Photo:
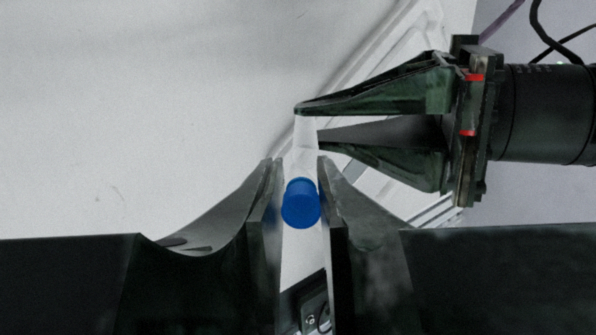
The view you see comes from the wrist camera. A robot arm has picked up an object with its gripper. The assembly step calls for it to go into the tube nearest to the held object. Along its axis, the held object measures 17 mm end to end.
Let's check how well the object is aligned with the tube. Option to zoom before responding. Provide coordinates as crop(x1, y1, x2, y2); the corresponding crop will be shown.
crop(250, 100, 360, 210)
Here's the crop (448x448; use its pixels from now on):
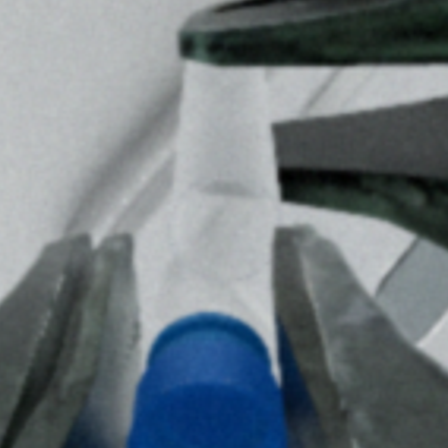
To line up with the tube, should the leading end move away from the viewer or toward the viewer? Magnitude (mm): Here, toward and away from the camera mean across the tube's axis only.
2 mm toward
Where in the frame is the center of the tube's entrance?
(226, 230)
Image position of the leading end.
(209, 361)
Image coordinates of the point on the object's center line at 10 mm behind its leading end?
(208, 415)
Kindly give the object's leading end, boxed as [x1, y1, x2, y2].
[146, 305, 271, 417]
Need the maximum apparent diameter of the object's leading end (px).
125
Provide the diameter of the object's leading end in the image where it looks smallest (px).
111
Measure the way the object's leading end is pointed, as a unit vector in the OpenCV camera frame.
[0.01, -0.39, 0.92]
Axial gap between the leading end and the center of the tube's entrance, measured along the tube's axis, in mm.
29 mm
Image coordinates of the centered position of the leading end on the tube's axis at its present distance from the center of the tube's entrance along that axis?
(227, 341)
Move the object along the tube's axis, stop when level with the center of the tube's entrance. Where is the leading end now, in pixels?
(210, 248)
